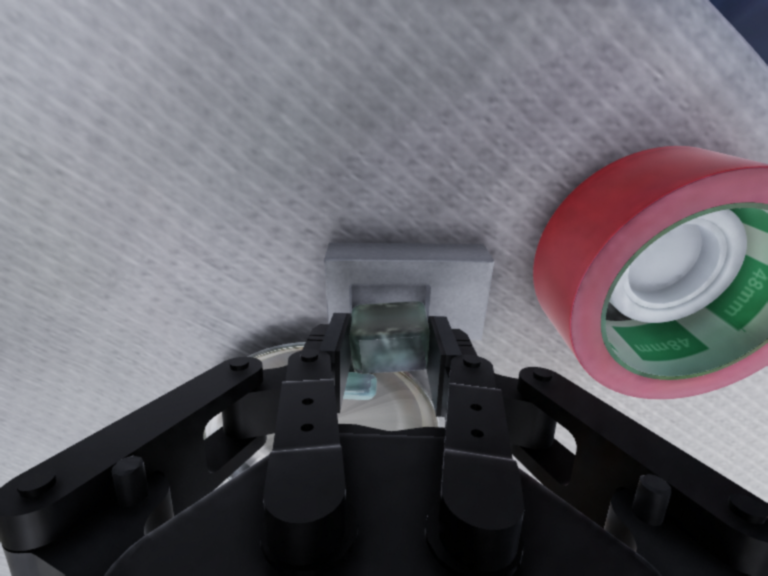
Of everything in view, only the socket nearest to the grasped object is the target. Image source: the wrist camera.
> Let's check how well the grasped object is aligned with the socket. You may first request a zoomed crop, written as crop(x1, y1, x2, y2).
crop(320, 260, 460, 400)
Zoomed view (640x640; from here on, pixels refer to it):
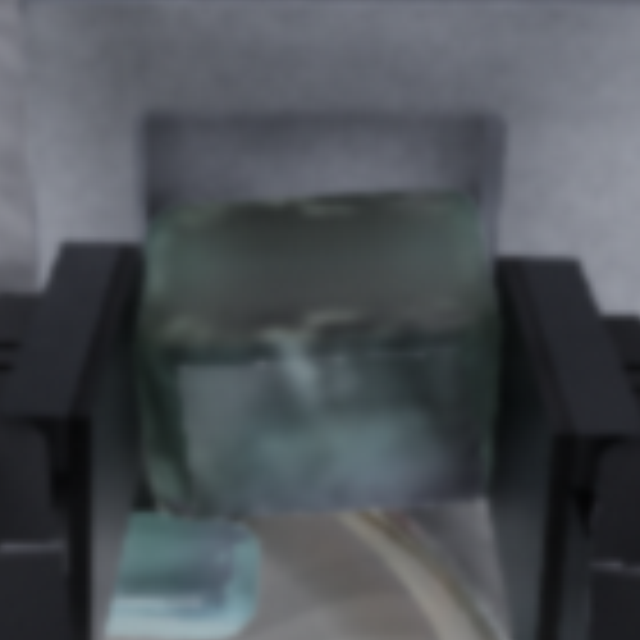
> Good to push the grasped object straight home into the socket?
No. Turn the grasped object 5° clockwise, as seen from its tail end. Then guide it straight in.
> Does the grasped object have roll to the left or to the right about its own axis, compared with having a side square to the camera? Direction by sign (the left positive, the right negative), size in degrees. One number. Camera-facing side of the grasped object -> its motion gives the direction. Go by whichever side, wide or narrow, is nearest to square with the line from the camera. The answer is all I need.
2
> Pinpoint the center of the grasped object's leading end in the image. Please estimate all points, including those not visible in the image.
(316, 271)
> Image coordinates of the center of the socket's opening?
(318, 216)
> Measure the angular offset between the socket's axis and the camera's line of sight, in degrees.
31°
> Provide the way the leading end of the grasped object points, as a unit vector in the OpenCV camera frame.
[0.00, -0.47, 0.88]
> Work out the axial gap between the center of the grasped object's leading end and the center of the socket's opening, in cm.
1.03 cm
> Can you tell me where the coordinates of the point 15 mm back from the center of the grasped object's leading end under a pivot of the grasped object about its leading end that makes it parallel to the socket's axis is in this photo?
(321, 363)
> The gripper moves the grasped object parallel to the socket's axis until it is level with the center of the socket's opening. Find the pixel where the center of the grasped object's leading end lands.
(314, 215)
